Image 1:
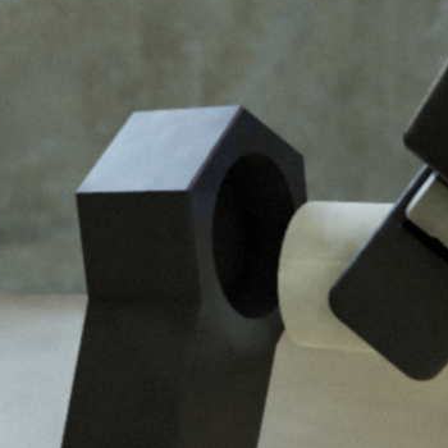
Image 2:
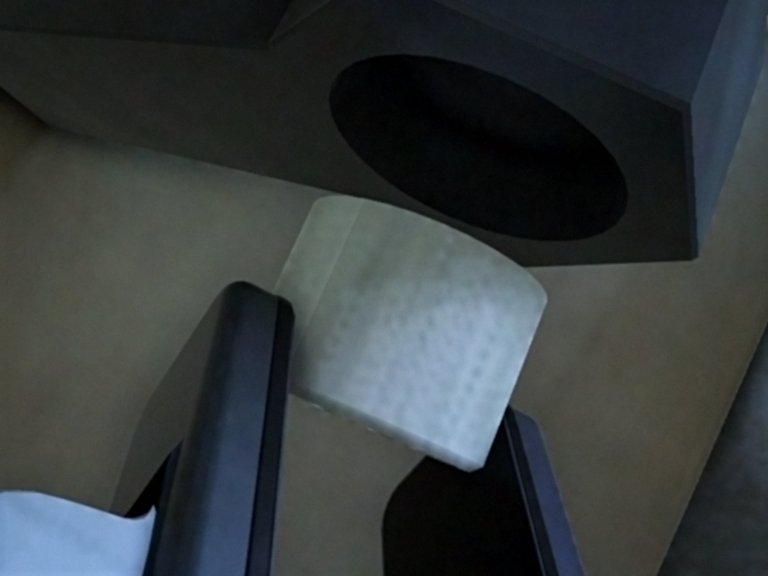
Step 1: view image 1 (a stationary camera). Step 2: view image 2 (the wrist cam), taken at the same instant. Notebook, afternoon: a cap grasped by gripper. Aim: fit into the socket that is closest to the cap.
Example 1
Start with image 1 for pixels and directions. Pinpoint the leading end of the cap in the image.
[309, 273]
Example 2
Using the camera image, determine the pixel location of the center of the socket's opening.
[256, 235]
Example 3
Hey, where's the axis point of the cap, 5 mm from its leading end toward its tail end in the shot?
[335, 275]
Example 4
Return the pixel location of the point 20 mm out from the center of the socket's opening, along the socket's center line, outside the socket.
[358, 235]
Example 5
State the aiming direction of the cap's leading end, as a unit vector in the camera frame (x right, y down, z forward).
[-0.84, -0.06, 0.54]
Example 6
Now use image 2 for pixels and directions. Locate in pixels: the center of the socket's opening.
[471, 161]
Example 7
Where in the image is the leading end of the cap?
[427, 257]
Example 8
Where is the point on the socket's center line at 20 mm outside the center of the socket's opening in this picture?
[386, 350]
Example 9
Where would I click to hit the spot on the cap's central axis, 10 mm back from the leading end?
[389, 345]
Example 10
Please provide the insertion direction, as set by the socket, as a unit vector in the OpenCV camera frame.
[0.40, -0.88, 0.26]
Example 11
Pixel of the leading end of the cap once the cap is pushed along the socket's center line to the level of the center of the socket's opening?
[454, 196]
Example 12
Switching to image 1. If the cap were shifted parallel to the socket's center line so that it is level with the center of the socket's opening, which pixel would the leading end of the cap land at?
[273, 273]
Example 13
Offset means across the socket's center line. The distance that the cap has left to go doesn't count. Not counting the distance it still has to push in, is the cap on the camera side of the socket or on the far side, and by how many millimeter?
On the far side, 6 mm.
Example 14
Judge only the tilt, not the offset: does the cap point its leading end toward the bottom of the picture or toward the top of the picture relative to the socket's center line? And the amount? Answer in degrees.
Up, 2.6°
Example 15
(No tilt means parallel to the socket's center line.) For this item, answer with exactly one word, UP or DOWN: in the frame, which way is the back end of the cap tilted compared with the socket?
DOWN
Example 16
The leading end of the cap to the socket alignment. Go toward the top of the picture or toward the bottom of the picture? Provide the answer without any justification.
Up
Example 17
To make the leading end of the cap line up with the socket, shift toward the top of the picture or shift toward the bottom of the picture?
Up
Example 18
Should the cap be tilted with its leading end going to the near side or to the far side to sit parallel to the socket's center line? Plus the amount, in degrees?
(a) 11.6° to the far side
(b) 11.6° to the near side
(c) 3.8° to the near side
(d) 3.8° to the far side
d
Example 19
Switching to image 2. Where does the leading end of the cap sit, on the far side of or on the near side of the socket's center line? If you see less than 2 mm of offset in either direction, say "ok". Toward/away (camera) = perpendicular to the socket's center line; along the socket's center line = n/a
Far side
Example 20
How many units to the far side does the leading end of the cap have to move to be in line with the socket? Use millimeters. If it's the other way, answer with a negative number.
-9
